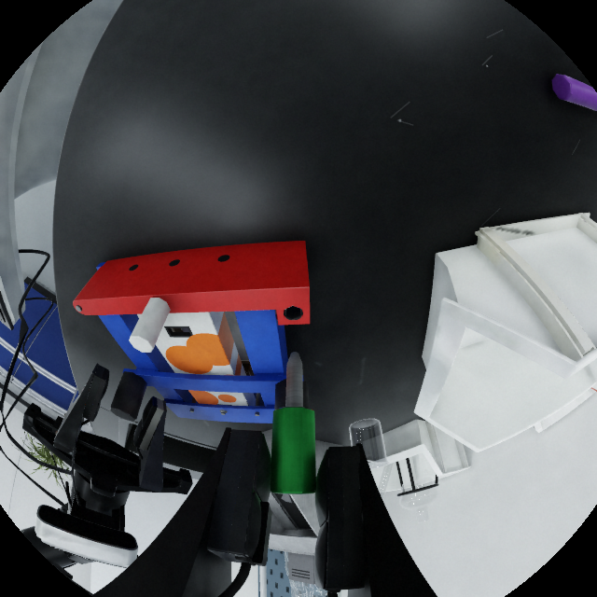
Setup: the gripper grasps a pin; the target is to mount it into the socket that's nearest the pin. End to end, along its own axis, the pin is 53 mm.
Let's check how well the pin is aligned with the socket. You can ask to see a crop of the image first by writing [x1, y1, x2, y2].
[180, 270, 370, 460]
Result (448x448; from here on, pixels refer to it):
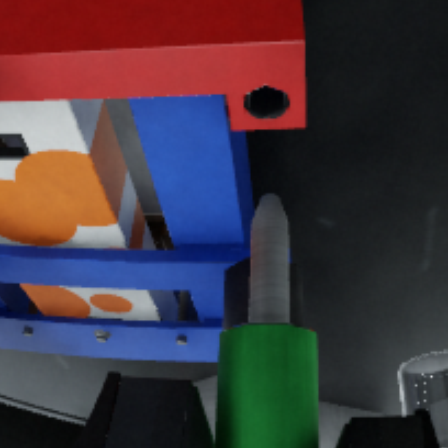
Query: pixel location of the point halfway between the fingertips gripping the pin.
(271, 424)
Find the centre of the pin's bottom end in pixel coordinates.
(270, 196)
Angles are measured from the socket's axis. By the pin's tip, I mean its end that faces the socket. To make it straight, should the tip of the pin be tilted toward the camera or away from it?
The tip should be tilted 6° away from the camera.
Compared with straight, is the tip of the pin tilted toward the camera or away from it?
The tip is tilted 6° toward the camera.
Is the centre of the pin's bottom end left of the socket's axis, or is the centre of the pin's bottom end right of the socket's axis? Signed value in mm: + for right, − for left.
0.5
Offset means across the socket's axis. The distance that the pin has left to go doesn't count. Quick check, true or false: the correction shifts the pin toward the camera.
False
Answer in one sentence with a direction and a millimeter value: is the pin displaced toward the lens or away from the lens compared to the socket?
It is displaced 4.6 mm toward the lens.
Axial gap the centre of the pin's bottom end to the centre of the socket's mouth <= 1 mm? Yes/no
no
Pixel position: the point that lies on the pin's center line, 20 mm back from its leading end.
(269, 309)
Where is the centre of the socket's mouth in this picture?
(266, 104)
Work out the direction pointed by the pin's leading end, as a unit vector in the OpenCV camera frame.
[0.00, -0.74, 0.67]
